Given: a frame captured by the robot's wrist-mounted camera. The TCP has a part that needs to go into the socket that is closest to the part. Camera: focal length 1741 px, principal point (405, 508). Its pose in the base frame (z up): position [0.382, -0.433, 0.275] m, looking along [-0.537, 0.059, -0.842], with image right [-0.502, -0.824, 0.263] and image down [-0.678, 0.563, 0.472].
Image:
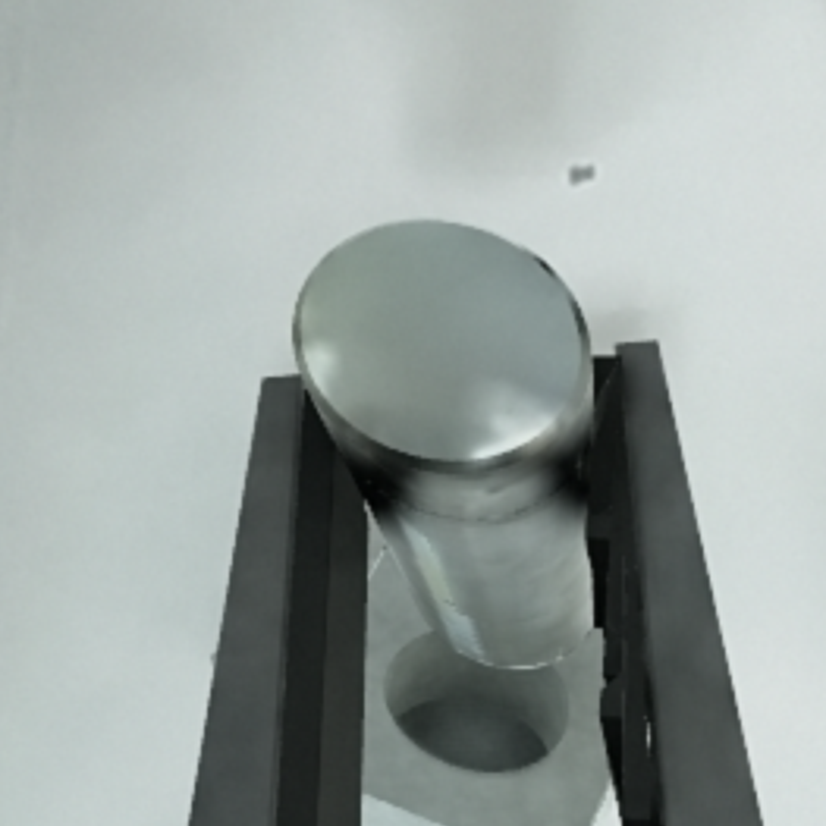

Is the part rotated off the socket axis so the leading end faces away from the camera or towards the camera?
Away
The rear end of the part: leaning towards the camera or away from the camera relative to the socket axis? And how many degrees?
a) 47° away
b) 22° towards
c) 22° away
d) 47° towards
b
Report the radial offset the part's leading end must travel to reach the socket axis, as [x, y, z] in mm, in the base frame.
[0.8, 1.5, 0.1]
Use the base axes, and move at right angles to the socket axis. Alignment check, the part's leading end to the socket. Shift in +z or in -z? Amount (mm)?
+z, 0.1 mm
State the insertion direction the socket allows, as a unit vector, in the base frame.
[-0.82, 0.43, -0.38]
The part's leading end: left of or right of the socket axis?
Right
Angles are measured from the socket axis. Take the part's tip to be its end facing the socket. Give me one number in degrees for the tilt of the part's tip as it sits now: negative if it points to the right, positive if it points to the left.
-5°
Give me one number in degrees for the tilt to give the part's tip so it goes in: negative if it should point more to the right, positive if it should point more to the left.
+5°
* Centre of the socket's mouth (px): (476, 697)
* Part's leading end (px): (505, 589)
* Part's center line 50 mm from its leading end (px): (481, 451)
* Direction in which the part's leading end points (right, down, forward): [0.10, 0.30, 0.95]
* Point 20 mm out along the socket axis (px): (489, 610)
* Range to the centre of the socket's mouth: 22.9 cm
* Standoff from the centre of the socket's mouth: 23.7 mm
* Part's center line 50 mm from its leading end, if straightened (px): (552, 292)
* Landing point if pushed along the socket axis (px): (488, 694)
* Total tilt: 22°
